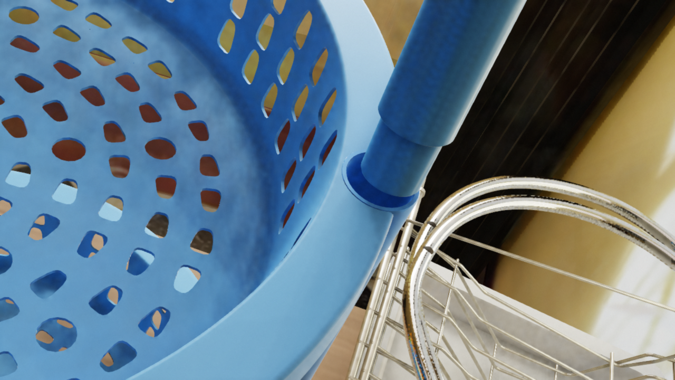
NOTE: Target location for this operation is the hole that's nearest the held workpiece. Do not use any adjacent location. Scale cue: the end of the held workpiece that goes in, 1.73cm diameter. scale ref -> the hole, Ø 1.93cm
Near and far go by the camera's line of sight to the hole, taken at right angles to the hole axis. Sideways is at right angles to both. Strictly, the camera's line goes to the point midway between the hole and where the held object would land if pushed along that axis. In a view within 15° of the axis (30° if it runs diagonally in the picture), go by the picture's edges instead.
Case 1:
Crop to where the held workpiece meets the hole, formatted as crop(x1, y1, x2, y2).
crop(210, 0, 520, 310)
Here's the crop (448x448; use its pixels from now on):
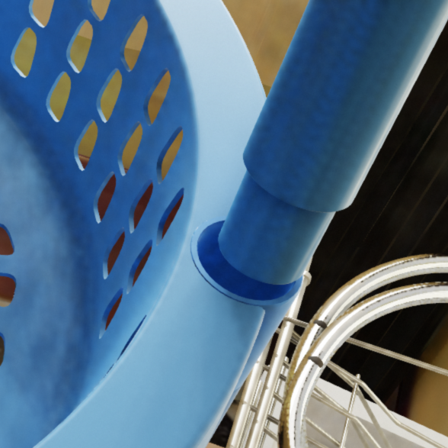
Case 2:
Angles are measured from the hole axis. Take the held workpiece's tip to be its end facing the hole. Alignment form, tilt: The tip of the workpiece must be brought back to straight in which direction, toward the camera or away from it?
The tip must be brought back 10.1° away from the camera.
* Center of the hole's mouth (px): (247,259)
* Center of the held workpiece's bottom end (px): (260,255)
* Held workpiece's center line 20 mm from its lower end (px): (301,168)
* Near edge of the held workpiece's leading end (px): (248,278)
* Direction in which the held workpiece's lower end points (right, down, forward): [-0.33, 0.76, 0.56]
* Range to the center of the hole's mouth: 21.0 cm
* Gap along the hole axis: 2.0 mm
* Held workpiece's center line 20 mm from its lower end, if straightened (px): (300,179)
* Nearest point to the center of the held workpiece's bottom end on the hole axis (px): (251,251)
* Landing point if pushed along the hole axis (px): (256,262)
